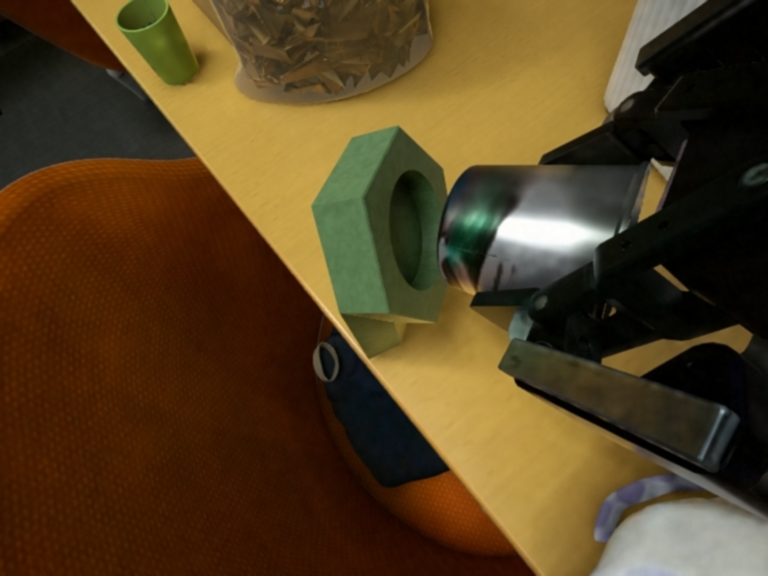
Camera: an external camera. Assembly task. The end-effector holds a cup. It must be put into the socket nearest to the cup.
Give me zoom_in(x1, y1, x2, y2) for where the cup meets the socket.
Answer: zoom_in(350, 90, 670, 410)
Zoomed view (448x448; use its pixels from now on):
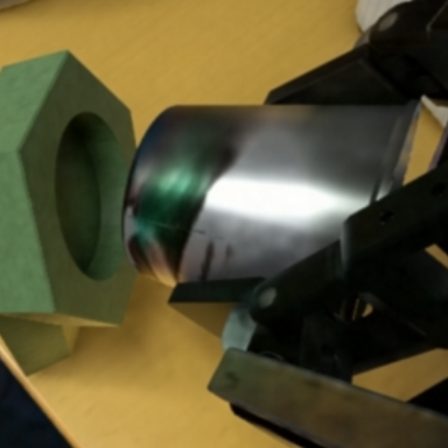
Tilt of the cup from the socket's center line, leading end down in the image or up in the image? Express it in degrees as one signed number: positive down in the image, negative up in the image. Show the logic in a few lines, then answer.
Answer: Leading end at (157, 191)
50 mm back along its center line: (326, 224)
If it were straight, that would be at (332, 172)
The difference has a component of 50.8 px down in the image
At about 3.68 px/mm, that's 50.8 / 3.68 = 13.8 mm
Its tail end leans asin(13.8 / 50) = 16° that way, so its leading end points up in the image
So: -16
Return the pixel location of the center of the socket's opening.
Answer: (97, 197)
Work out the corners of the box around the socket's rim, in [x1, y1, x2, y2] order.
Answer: [54, 111, 131, 280]
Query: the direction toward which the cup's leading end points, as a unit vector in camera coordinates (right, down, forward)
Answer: [-0.83, -0.25, 0.50]
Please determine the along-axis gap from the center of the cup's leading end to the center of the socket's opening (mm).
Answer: 21.3 mm
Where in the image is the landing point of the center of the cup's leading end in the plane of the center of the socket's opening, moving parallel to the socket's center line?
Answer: (97, 198)
